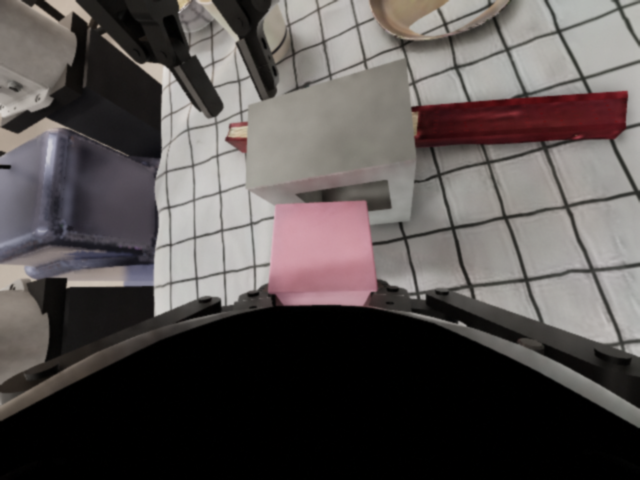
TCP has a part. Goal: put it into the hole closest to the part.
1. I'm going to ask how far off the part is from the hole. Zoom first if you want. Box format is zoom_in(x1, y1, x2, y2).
zoom_in(160, 90, 420, 350)
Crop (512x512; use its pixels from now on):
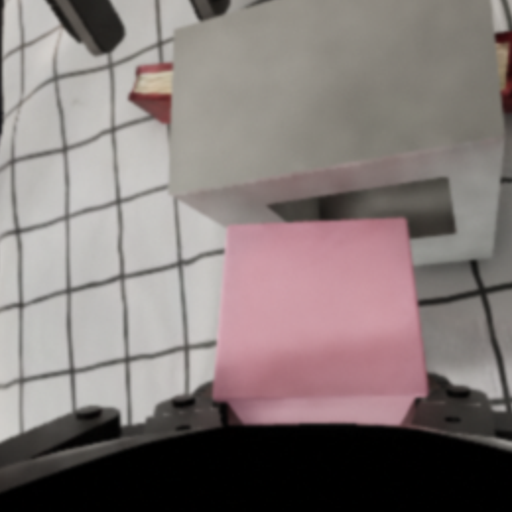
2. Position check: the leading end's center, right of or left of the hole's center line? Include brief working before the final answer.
Leading end at (318,265), hole at (370,220)
Gap along the axis ≈ 15.2 mm
Pushed straight in, it lands at (317,221)
Its miss has a component of 53.0 px left
Scale that way ≈ 3.03 px/mm
Offset = 53.0 / 3.03 = 17.5 mm
Final answer: left
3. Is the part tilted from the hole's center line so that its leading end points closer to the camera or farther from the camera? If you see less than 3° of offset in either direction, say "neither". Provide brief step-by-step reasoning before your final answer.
If it were straight, the part would be seen about 76° from end-on
It's seen about 58° from end-on
Its back end leans 76 - 58 = 18° closer to the camera, so its leading end points farther from the camera
Final answer: farther
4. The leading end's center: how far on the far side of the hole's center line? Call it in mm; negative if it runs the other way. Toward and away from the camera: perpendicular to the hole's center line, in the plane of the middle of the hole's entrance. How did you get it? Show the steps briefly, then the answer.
Leading end at (318,265), hole at (370,220)
Gap along the axis ≈ 15.2 mm
Pushed straight in, it lands at (317,221)
Its miss has a component of 1.8 px closer to the camera
Scale that way ≈ 1.01 px/mm
Offset = 1.8 / 1.01 = 1.8 mm
Final answer: -1.8
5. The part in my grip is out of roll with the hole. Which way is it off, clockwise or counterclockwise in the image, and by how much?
Clockwise, by 17°.
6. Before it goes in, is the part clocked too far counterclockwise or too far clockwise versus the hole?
clockwise
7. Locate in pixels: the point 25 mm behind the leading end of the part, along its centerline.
(320,337)
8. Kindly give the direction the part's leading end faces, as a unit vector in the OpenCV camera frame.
[-0.02, -0.88, 0.47]
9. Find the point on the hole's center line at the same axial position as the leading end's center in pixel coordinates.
(372,265)
